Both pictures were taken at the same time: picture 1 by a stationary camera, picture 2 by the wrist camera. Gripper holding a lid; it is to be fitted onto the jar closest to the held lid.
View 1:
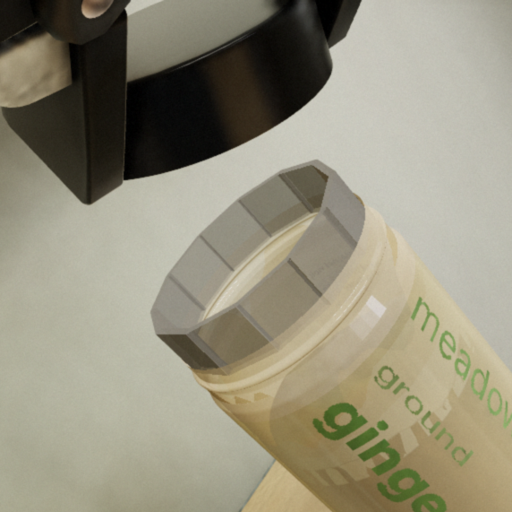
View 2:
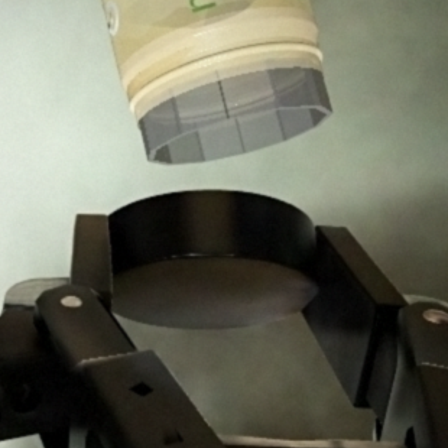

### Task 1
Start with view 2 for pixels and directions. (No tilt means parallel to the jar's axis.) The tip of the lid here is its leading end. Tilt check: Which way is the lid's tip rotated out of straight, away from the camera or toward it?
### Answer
The tip is rotated 19° away from the camera.
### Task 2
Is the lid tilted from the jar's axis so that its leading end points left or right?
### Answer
right
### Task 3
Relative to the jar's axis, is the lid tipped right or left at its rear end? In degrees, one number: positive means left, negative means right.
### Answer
9
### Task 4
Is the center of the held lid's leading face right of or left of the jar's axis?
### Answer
left
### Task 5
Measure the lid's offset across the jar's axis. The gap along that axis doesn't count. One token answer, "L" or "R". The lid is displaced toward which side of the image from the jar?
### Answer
L
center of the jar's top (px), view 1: (237, 245)
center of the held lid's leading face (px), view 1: (196, 109)
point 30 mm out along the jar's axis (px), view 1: (118, 117)
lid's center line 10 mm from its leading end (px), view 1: (175, 53)
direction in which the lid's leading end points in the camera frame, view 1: [0.33, 0.76, 0.56]
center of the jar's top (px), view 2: (237, 137)
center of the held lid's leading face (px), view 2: (202, 238)
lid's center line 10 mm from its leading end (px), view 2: (204, 279)
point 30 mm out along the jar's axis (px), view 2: (270, 265)
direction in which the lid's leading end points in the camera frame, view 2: [0.04, -0.89, 0.46]
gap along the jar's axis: 20.8 mm
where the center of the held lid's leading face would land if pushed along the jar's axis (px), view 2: (181, 150)
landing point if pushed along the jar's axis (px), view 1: (271, 195)
